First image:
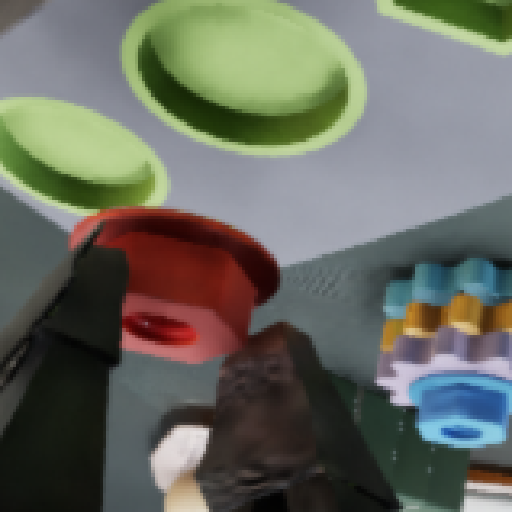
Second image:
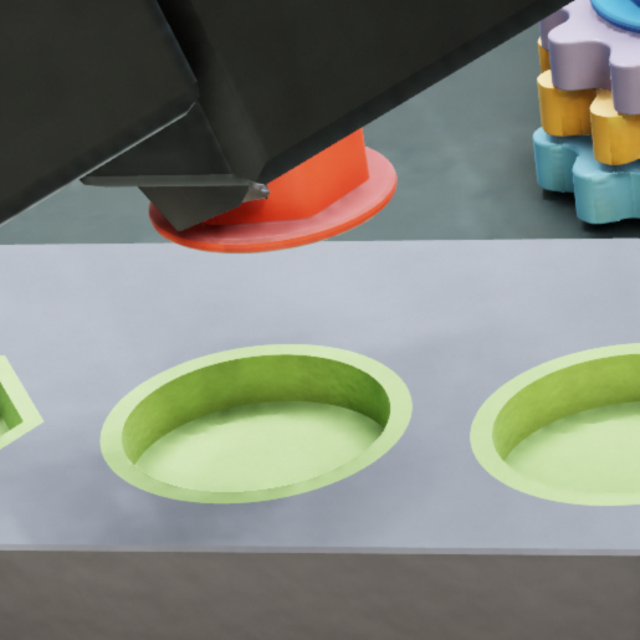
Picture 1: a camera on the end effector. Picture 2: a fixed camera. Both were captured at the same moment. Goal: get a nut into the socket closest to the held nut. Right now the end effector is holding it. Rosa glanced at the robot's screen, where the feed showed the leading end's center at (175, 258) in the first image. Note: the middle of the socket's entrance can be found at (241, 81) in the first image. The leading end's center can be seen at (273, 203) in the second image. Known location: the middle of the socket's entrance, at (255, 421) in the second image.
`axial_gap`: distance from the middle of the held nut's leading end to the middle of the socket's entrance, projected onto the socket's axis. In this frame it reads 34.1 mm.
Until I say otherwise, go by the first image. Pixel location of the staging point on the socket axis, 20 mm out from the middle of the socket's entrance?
(216, 172)
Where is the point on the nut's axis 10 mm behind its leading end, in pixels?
(163, 313)
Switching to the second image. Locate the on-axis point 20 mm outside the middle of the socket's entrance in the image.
(237, 298)
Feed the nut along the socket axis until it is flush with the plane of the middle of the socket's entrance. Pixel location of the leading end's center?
(303, 415)
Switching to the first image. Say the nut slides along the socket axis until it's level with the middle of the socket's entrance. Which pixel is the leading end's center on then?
(222, 98)
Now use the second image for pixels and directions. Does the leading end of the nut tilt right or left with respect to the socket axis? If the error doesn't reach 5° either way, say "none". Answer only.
none
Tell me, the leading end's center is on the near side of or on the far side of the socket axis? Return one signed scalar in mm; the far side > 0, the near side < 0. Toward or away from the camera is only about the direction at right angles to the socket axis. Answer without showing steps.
-0.2
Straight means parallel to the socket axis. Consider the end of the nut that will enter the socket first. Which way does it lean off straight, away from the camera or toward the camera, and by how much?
Toward the camera, 4°
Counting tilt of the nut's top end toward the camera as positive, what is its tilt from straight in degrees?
-4°
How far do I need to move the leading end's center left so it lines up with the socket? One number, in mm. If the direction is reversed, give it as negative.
+6.9
